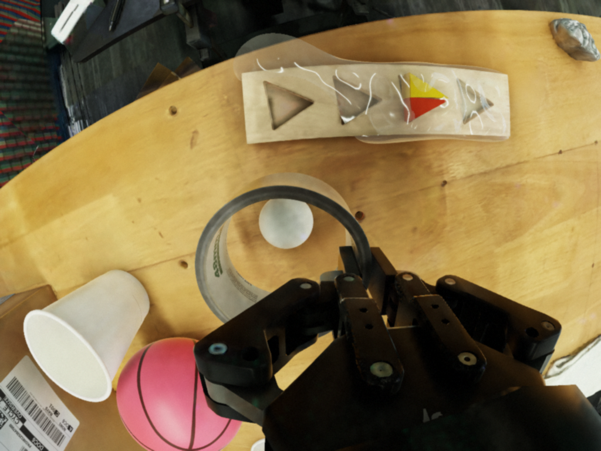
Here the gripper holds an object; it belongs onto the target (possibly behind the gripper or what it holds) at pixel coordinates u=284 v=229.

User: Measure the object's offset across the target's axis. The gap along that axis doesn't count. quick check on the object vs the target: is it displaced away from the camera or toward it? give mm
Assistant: away from the camera, 4.4 mm

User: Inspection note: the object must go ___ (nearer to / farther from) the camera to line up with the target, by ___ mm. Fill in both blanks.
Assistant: Nearer to, 4.4 mm

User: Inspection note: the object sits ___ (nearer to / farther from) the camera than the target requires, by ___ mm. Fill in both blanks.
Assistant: Farther from, 4.4 mm

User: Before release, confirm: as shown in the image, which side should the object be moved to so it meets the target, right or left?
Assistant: Left
